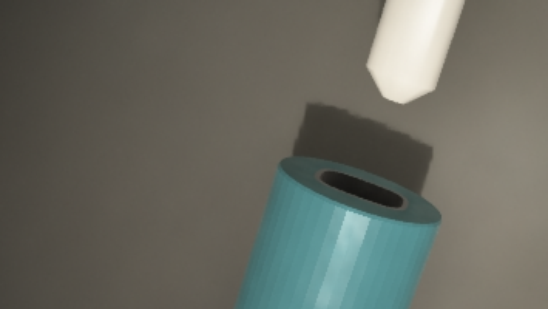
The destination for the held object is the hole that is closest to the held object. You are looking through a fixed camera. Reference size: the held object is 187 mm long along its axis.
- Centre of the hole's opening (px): (362, 188)
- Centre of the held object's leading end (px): (394, 99)
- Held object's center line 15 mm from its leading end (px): (422, 11)
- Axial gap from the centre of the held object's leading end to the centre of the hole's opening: 17.7 mm
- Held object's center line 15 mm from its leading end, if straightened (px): (423, 11)
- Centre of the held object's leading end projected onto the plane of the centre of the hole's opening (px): (361, 195)
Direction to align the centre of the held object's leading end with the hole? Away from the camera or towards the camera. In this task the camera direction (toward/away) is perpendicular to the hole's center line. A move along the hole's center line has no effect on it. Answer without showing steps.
Away
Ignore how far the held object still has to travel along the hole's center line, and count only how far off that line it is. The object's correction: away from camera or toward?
Away from the camera.
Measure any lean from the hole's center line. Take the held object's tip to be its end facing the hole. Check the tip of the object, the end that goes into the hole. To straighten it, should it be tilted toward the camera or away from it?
Toward the camera
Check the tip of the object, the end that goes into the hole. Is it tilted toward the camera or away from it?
Away from it
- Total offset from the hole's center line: 5.2 mm
